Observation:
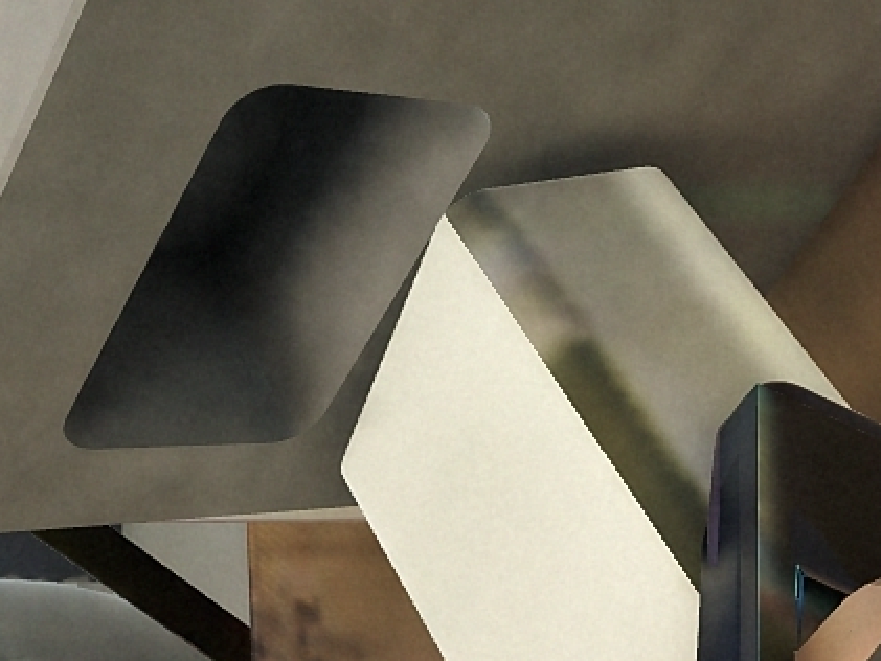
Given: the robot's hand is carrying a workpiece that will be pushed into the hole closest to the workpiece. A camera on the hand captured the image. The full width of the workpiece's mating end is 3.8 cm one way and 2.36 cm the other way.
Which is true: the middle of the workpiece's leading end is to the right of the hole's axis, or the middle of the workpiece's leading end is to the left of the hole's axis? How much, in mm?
14 mm right

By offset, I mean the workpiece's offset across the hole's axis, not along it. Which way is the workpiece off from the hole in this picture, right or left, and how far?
Right, 14 mm

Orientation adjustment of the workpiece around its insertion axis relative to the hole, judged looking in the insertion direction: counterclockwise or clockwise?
clockwise

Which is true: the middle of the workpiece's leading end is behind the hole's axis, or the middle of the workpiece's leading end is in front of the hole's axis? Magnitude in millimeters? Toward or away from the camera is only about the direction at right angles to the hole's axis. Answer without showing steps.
17 mm behind

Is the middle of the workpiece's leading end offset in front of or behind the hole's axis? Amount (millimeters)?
17 mm behind

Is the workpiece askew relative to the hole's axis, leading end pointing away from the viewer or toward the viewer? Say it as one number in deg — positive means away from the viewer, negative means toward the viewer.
-1
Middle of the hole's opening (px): x=276, y=281
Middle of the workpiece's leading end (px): x=495, y=325
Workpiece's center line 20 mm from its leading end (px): x=607, y=497
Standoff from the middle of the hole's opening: 3 mm
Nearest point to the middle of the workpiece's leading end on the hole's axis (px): x=291, y=309
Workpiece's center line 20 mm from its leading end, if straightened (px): x=603, y=497
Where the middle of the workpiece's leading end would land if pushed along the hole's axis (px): x=479, y=300
